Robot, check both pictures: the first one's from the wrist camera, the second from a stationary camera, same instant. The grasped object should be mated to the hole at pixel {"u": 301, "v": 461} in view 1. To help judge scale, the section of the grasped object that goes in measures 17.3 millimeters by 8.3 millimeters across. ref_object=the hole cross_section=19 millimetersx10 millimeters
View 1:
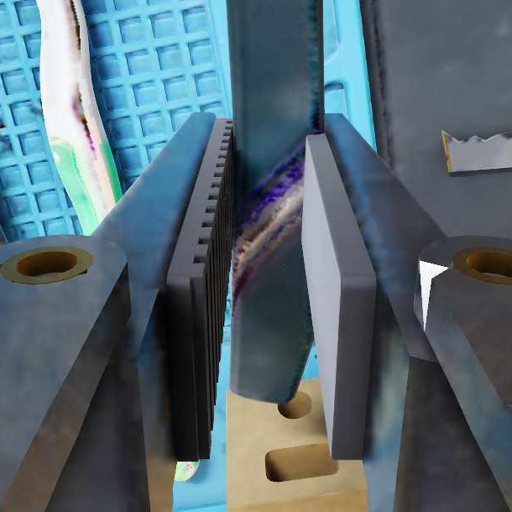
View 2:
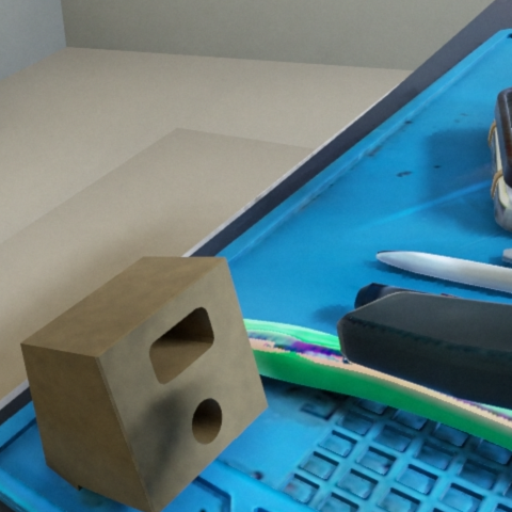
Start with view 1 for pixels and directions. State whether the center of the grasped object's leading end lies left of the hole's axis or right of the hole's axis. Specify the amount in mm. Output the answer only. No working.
4.6 mm left
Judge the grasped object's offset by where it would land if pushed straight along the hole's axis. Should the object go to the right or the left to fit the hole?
It should go to the right.
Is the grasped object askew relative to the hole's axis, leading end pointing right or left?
Left
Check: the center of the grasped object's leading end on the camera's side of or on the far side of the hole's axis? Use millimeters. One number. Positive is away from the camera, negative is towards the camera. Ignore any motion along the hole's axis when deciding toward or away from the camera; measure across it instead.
-4.9
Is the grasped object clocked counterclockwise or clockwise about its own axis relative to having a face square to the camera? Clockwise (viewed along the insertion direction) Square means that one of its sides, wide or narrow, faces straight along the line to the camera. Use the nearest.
Clockwise
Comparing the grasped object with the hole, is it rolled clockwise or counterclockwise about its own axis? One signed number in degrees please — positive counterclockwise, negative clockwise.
-5
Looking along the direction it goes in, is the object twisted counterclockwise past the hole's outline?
No.
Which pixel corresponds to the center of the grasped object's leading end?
(269, 393)
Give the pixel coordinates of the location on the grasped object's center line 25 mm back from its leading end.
(269, 308)
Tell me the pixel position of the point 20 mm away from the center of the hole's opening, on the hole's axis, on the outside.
(292, 411)
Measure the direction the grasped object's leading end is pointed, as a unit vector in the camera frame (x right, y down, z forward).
[-0.01, 0.82, 0.58]
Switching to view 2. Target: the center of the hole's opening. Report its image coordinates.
(182, 345)
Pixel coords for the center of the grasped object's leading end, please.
(354, 327)
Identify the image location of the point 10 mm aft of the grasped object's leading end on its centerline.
(416, 338)
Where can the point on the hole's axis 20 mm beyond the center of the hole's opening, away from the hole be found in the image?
(272, 357)
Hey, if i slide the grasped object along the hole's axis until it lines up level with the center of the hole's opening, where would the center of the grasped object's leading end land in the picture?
(188, 312)
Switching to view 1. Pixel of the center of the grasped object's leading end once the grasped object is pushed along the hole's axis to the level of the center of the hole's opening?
(287, 481)
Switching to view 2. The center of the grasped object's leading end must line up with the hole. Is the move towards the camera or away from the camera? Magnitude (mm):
0.6 mm towards
